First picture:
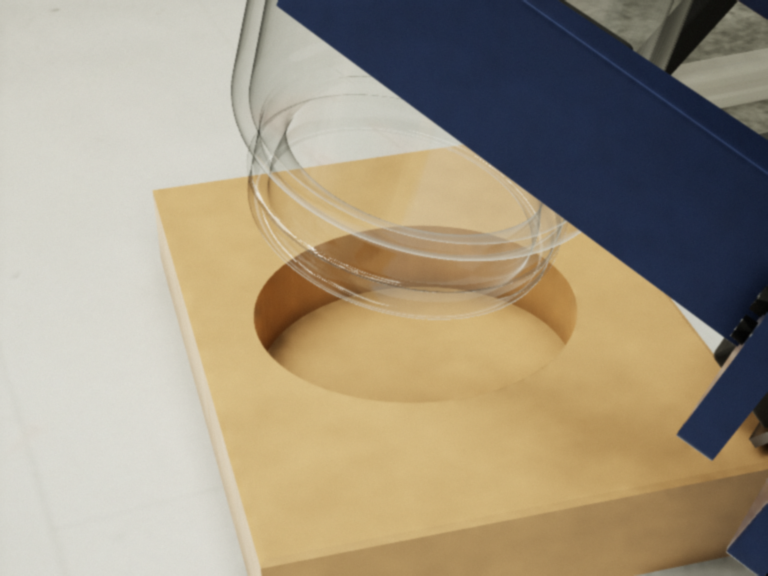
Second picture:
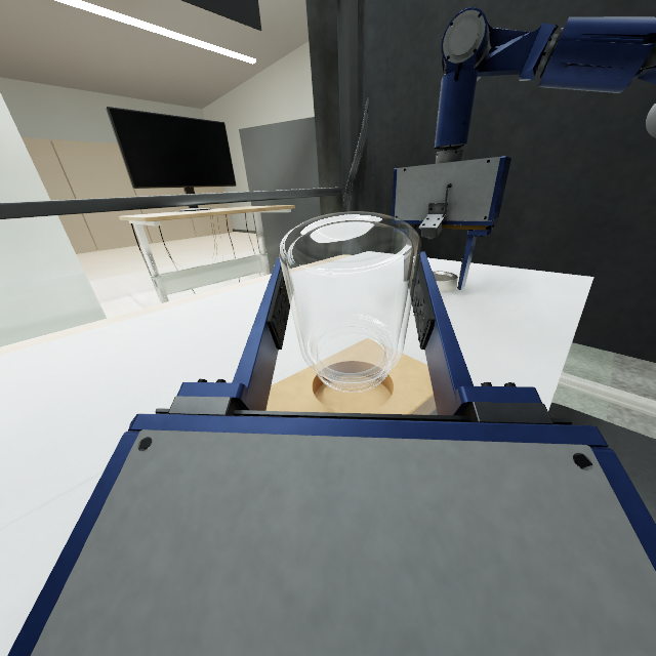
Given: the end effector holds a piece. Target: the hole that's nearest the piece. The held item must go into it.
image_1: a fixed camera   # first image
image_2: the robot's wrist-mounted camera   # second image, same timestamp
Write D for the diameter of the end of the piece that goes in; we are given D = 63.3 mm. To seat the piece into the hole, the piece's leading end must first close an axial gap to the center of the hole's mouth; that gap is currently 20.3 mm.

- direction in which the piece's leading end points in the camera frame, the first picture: [-0.22, 0.74, 0.63]
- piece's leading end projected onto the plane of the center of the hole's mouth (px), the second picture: (351, 381)
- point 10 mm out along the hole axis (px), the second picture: (352, 373)
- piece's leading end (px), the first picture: (399, 217)
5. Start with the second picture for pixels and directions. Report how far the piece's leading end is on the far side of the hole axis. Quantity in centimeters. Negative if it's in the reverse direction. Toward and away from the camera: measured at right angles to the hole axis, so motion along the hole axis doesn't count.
0.3
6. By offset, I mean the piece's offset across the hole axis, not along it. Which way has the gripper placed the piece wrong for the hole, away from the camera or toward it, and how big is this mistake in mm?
Away from the camera, 3 mm.
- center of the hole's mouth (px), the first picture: (415, 306)
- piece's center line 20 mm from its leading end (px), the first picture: (423, 136)
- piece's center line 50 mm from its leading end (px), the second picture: (350, 311)
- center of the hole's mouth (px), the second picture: (352, 383)
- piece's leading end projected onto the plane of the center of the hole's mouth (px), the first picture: (401, 303)
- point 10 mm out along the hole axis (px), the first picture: (414, 264)
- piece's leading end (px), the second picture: (351, 360)
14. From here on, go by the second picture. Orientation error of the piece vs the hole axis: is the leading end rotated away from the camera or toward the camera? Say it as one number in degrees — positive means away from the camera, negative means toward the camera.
17
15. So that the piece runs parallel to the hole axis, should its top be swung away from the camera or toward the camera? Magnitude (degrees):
away, 17 degrees
